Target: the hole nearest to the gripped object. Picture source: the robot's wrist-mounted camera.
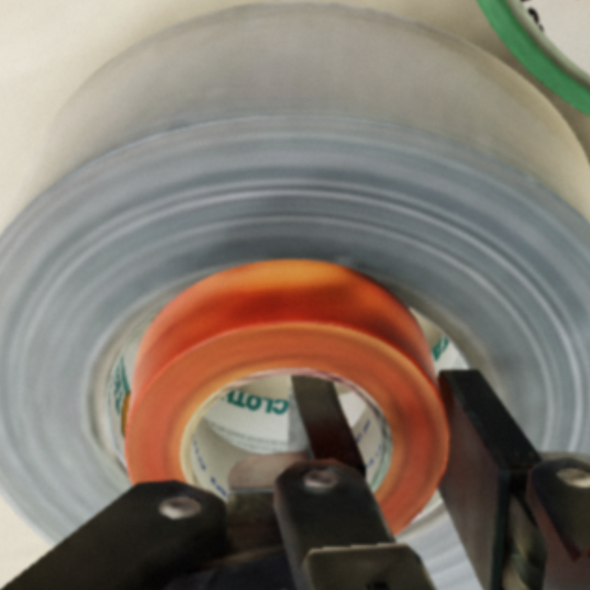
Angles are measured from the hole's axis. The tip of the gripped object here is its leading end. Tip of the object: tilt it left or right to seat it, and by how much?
Right by 6.2°
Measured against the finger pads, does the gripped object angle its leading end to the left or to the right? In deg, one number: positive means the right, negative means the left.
0.4
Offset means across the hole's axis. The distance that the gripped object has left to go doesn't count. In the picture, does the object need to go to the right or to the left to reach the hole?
It needs to go to the right.
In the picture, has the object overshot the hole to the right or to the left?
It has overshot to the left.
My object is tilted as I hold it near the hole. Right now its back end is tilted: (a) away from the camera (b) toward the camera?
b
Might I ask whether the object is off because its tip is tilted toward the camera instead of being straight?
No
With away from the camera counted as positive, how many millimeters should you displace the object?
19 mm
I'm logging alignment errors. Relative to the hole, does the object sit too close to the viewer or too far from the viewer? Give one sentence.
It sits too close to the viewer.
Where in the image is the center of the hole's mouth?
[291, 426]
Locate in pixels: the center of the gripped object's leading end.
[282, 386]
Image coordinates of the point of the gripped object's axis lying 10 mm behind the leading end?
[286, 421]
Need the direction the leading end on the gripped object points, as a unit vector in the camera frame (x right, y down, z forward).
[-0.01, -0.51, 0.86]
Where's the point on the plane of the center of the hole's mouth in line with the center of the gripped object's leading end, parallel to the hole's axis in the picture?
[284, 353]
